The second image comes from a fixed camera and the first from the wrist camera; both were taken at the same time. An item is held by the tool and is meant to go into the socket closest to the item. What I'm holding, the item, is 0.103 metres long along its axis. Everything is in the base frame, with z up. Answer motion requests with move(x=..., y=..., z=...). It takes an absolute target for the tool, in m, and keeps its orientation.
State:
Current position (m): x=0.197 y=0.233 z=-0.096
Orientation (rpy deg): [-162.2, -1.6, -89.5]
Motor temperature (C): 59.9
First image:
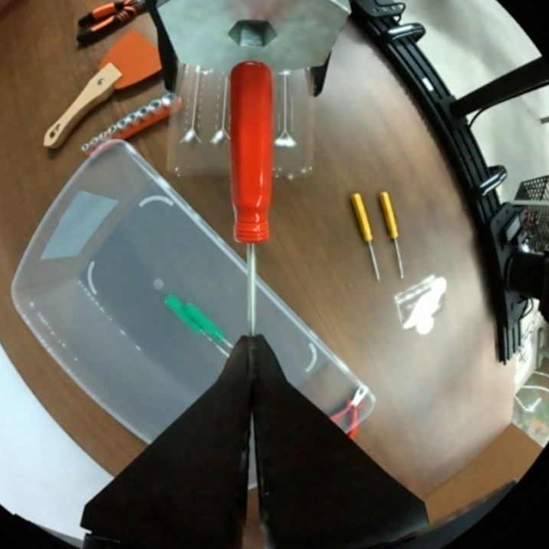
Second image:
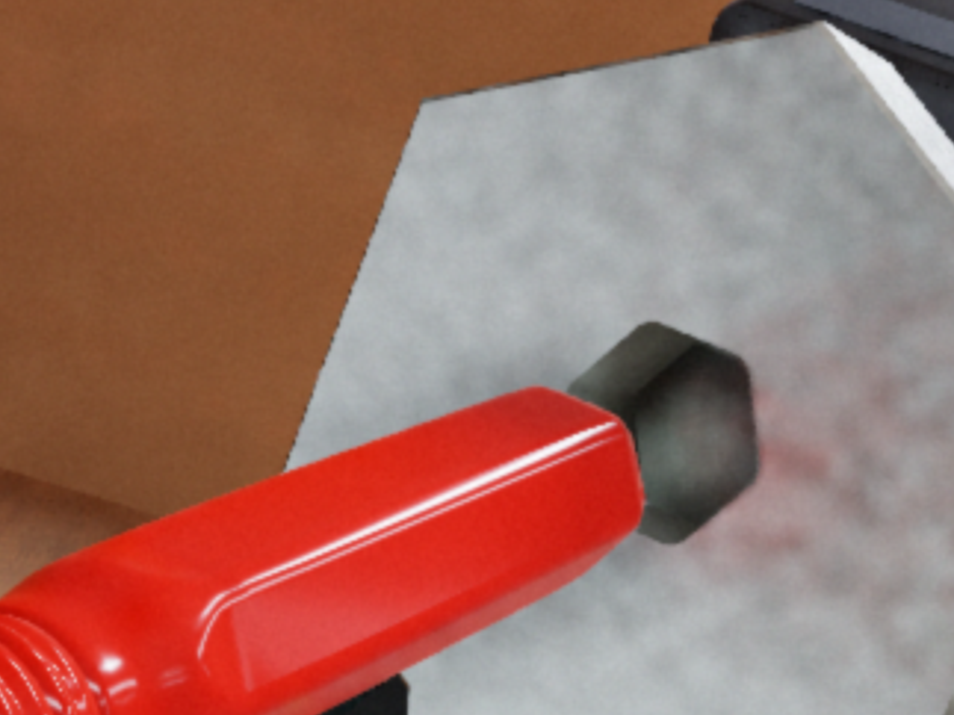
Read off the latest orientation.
[-162.2, -1.6, -89.5]
